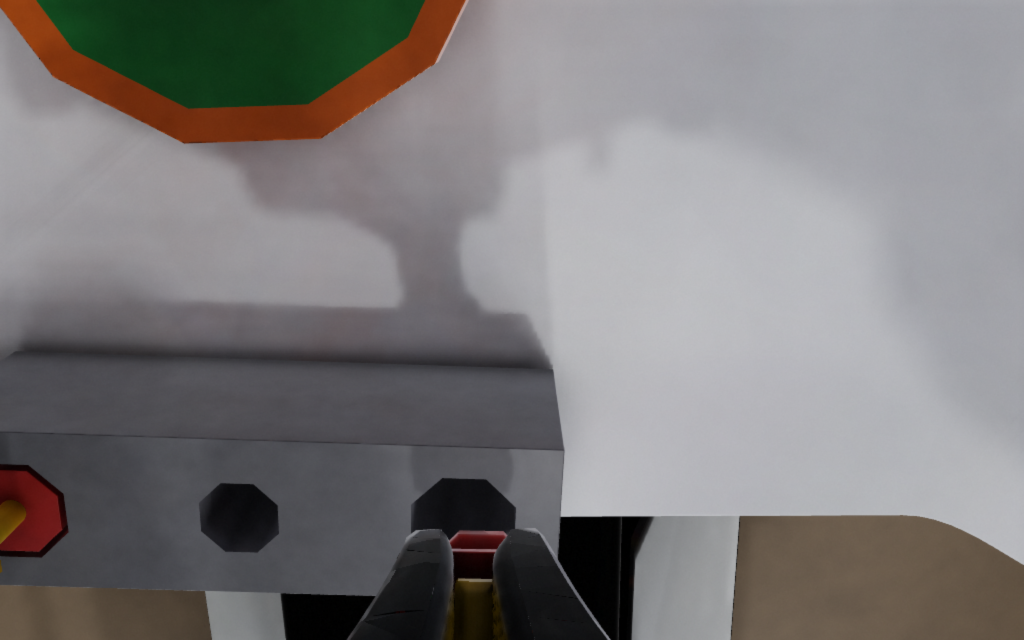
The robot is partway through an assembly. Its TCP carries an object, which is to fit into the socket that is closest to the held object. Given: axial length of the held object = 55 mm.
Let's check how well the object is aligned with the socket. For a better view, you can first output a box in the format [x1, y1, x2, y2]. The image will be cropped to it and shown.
[340, 380, 600, 640]
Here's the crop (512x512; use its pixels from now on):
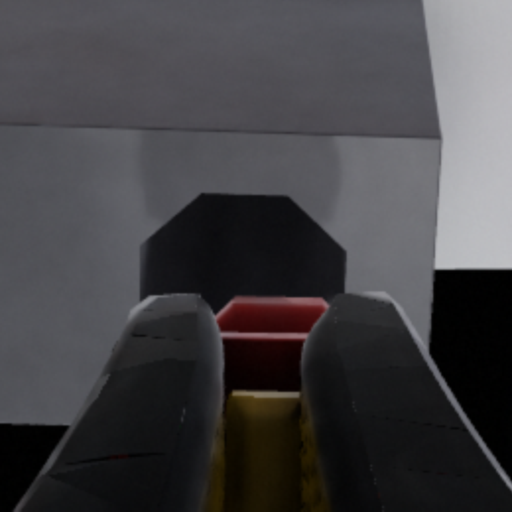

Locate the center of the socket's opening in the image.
(242, 285)

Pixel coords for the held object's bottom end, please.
(276, 402)

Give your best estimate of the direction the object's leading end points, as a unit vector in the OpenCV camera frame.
[-0.02, 0.16, 0.99]

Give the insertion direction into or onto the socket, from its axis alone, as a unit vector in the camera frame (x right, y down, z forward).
[-0.01, -0.32, 0.95]

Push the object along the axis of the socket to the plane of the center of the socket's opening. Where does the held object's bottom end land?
(282, 264)

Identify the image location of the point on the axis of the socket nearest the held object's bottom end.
(230, 426)

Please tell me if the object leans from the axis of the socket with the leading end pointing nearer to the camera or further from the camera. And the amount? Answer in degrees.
28 degrees further

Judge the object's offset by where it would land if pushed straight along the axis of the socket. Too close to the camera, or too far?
Too close.
